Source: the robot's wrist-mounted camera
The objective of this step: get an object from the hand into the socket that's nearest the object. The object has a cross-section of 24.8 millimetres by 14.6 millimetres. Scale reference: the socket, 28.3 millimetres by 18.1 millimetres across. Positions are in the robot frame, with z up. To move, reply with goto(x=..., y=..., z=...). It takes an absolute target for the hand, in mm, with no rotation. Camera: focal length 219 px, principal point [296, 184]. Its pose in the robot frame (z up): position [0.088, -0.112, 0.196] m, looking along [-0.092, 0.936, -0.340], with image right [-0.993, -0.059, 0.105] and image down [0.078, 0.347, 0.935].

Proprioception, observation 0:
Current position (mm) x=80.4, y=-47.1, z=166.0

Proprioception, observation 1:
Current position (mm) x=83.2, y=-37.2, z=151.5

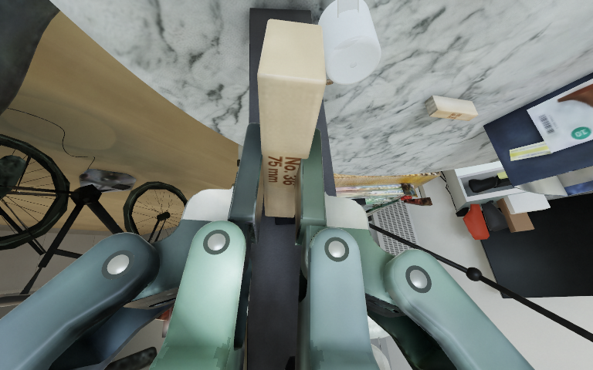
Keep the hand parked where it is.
goto(x=83.2, y=-37.2, z=151.5)

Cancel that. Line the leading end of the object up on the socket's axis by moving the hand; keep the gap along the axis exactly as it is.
goto(x=78.0, y=-37.1, z=151.9)

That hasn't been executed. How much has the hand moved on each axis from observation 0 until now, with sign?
x=2.8, y=9.9, z=-14.5

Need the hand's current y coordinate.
-37.2 mm
